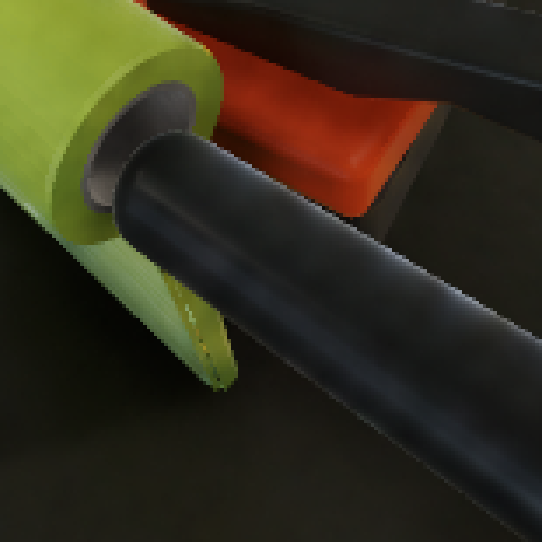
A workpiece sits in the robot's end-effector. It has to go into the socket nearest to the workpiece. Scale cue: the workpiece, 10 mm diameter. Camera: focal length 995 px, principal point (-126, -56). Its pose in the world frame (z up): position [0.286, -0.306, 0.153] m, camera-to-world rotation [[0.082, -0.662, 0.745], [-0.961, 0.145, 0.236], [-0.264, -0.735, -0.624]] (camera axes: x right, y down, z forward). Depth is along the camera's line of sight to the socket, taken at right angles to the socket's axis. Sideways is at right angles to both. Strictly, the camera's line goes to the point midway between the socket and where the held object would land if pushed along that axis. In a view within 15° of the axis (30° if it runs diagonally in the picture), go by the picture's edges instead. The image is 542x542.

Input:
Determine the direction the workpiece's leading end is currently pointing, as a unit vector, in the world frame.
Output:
[0.73, 0.68, -0.05]
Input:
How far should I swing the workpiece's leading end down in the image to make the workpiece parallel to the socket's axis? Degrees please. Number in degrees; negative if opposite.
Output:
-5
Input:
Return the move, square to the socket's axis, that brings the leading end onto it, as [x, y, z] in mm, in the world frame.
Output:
[0.5, -0.7, 1.9]
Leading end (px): (139, 173)
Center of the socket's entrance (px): (140, 148)
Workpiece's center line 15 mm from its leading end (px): (311, 288)
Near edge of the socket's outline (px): (112, 125)
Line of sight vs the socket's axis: 62 deg
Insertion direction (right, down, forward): [-0.54, -0.43, 0.73]
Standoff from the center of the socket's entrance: 0.5 mm
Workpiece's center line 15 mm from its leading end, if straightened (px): (301, 305)
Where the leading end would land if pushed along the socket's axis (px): (135, 169)
